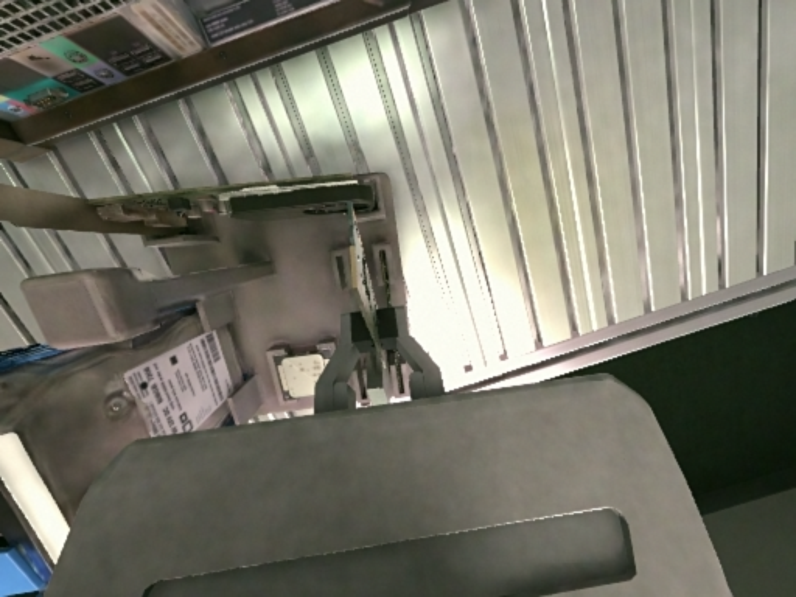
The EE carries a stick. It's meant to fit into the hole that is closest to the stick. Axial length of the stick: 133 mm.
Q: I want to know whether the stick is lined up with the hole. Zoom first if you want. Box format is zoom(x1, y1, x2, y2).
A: zoom(280, 170, 520, 410)
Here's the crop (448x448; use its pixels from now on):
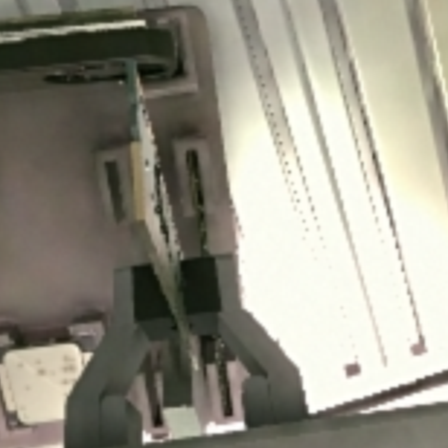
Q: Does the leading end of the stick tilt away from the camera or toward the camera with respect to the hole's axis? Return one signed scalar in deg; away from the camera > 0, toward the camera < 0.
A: 18
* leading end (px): [193, 332]
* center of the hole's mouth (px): [174, 344]
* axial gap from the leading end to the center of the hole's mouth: 5 mm
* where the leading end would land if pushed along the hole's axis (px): [194, 338]
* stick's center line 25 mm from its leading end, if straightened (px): [184, 297]
